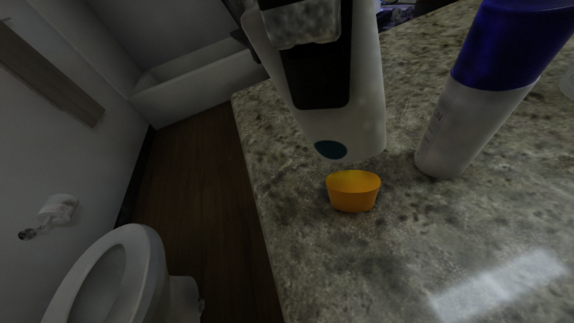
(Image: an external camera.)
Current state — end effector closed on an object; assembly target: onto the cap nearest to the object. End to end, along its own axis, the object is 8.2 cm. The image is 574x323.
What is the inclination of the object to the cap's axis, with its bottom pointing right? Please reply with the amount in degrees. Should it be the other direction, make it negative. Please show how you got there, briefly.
Bottom at [350, 148]
30 mm back along its center line: [336, 110]
If it were straight, that would be at [350, 106]
The difference has a component of 13.6 px left
At about 2.14 px/mm, that's 13.6 / 2.14 = 6.4 mm
Its upper end leans asin(6.4 / 30) = 12° that way, so its bottom points right
Final answer: 12

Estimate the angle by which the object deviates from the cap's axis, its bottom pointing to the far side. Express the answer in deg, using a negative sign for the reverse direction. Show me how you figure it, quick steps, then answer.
Bottom at [350, 148]
30 mm back along its center line: [336, 110]
If it were straight, that would be at [350, 106]
The difference has a component of 2.3 px to the near side
At about 1.26 px/mm, that's 2.3 / 1.26 = 1.8 mm
Its upper end leans asin(1.8 / 30) = 3° that way, so its bottom points to the far side
Final answer: 3

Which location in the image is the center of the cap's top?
[352, 180]

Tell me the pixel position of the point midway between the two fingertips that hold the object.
[325, 84]

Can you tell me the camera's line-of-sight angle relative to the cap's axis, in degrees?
33

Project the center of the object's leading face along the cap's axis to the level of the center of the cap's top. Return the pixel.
[349, 181]
